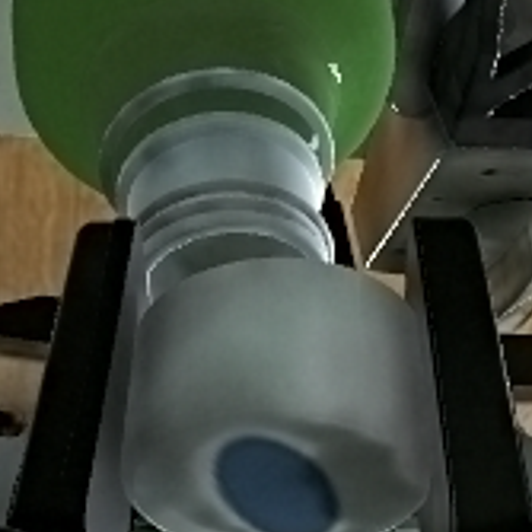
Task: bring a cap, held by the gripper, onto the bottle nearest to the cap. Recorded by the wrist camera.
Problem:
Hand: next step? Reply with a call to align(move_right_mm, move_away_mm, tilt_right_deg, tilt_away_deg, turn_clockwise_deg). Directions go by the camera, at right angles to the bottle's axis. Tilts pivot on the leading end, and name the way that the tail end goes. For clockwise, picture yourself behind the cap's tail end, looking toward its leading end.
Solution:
align(-4.7, 10.7, 6, 0, 0)
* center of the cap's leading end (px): (278, 354)
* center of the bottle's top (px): (230, 296)
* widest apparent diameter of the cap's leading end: 289 px
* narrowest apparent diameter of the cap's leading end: 177 px
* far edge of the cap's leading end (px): (284, 433)
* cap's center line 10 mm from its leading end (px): (278, 433)
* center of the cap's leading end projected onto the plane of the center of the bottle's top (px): (262, 232)
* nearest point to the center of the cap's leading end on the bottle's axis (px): (241, 417)
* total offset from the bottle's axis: 11.7 mm
